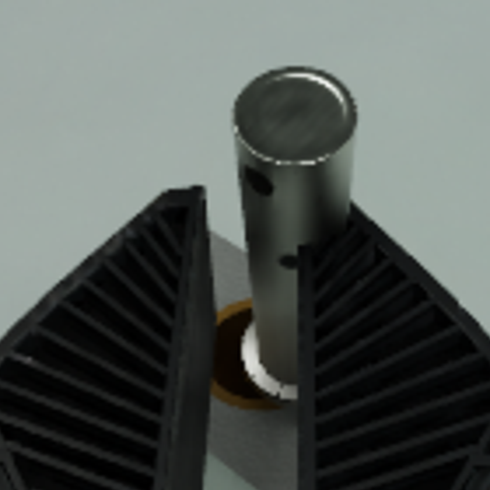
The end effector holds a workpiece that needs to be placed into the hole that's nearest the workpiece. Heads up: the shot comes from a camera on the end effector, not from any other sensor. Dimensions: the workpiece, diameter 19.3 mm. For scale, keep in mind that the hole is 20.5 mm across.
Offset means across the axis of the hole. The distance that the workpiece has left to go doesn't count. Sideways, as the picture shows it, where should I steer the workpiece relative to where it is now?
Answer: Further left
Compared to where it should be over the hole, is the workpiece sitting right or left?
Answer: right
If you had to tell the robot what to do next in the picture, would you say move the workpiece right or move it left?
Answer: I'd say move it left.
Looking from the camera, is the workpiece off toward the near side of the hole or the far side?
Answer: Near side
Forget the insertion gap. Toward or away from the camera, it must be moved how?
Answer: Away from the camera
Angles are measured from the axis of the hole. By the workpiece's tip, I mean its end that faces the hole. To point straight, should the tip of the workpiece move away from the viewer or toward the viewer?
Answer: toward
